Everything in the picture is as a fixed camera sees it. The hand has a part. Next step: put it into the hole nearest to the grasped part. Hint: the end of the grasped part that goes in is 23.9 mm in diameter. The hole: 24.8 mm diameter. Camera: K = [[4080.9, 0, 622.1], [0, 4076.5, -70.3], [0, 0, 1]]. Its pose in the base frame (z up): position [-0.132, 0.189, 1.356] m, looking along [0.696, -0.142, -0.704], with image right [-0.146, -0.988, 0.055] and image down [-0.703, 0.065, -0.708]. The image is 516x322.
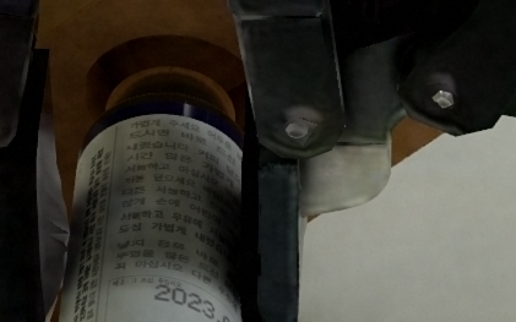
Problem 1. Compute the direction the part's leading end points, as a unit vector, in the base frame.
[0.98, -0.12, -0.13]
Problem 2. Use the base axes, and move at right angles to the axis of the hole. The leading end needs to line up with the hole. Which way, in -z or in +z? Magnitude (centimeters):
-z, 0.06 cm
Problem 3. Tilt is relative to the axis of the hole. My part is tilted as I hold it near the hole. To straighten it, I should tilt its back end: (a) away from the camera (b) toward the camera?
a
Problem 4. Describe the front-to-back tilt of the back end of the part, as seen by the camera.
Leaning toward the camera
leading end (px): (170, 116)
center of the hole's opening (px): (172, 95)
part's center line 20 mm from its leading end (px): (161, 210)
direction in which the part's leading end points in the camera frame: [-0.03, -0.60, 0.80]
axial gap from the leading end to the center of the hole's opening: 0.46 cm
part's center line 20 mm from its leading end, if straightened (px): (161, 224)
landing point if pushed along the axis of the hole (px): (172, 92)
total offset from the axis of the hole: 0.06 cm
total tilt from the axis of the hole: 8 degrees
